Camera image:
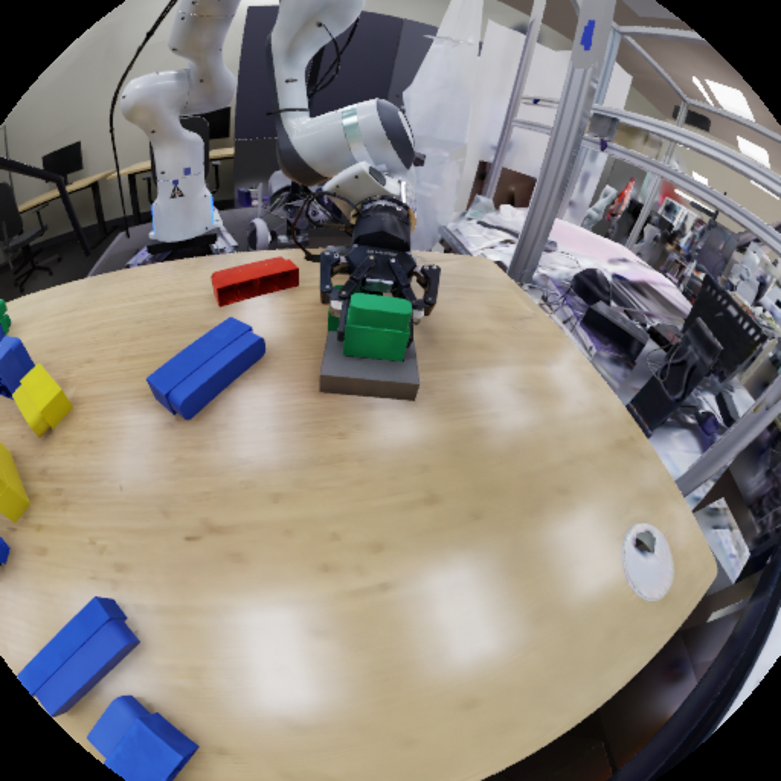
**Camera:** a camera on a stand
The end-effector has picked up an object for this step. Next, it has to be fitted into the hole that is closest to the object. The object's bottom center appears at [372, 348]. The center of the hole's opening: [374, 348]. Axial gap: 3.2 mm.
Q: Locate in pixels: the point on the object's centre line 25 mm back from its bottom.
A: [376, 330]

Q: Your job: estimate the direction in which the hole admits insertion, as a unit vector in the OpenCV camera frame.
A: [-0.16, 0.68, 0.71]

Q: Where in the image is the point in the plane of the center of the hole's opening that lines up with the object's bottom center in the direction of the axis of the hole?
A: [372, 351]
